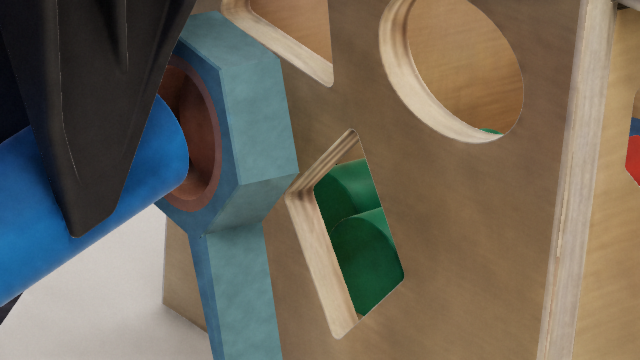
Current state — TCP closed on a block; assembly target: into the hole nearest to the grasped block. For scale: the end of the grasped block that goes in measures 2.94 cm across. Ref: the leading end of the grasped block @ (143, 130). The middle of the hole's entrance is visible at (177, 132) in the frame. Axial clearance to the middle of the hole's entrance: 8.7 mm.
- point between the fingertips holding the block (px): (46, 211)
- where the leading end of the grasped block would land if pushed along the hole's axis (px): (176, 124)
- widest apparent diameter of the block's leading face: 130 px
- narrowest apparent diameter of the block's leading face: 69 px
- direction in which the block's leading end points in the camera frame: [0.67, -0.47, 0.57]
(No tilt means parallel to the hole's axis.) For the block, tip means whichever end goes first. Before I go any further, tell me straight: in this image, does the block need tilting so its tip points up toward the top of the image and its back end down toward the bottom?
No
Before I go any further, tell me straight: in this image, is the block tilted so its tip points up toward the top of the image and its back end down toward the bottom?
Yes
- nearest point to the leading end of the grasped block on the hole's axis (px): (144, 139)
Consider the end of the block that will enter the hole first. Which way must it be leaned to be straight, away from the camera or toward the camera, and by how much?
Toward the camera, 4°
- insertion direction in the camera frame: [0.81, -0.18, 0.56]
